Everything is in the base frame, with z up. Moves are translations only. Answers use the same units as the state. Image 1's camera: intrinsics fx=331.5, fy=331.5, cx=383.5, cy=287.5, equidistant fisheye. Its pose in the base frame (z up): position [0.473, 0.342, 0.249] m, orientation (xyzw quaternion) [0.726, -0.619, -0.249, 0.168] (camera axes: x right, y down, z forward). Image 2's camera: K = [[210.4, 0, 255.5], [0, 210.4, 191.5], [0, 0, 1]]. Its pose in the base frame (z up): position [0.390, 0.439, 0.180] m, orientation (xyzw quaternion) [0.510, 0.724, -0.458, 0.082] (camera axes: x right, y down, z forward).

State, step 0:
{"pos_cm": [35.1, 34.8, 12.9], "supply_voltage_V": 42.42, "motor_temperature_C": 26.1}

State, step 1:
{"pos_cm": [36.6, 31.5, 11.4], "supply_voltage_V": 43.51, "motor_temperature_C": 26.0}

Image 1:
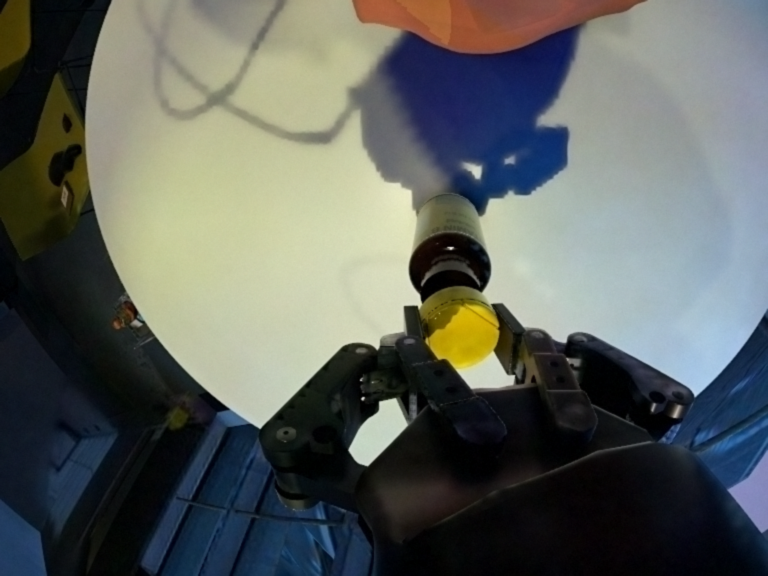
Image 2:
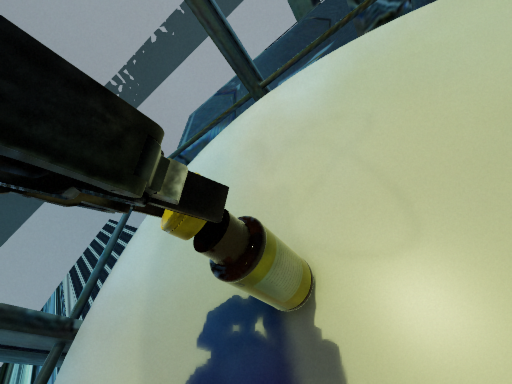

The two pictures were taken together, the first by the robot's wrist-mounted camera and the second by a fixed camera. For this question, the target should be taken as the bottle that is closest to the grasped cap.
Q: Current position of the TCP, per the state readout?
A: [36.6, 31.5, 11.4]
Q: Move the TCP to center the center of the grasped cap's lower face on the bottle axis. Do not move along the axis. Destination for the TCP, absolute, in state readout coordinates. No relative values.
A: [37.2, 31.8, 11.4]
